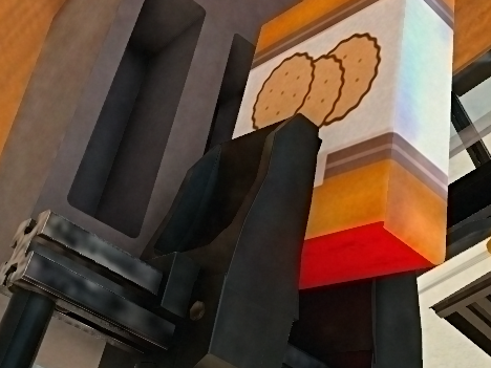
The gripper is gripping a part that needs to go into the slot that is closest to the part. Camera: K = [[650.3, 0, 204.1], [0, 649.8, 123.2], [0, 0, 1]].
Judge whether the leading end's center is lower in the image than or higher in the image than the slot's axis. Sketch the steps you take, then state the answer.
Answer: Leading end at [256, 148], slot at [236, 148]
Gap along the axis ≈ 8.1 mm
Pushed straight in, it lands at [235, 159]
Its miss has a component of 9.4 px down in the image
Scale that way ≈ 3.94 px/mm
Offset = 9.4 / 3.94 = 2.4 mm
So: lower
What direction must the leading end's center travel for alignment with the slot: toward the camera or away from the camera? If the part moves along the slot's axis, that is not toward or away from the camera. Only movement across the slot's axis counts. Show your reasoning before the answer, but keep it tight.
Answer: Leading end at [256, 148], slot at [236, 148]
Gap along the axis ≈ 8.1 mm
Pushed straight in, it lands at [235, 159]
Its miss has a component of 5.7 px toward the camera
Scale that way ≈ 2.7 px/mm
Offset = 5.7 / 2.7 = 2.1 mm
So: away
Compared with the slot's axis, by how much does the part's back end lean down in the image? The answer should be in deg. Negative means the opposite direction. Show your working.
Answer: Leading end at [256, 148]
30 mm back along its center line: [354, 107]
If it were straight, that would be at [350, 97]
The difference has a component of 10.8 px down in the image
At about 4.73 px/mm, that's 10.8 / 4.73 = 2.3 mm
Its back end leans asin(2.3 / 30) = 4° that way, so its leading end points up in the image
So: +4
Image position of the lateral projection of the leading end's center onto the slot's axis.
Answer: [257, 136]
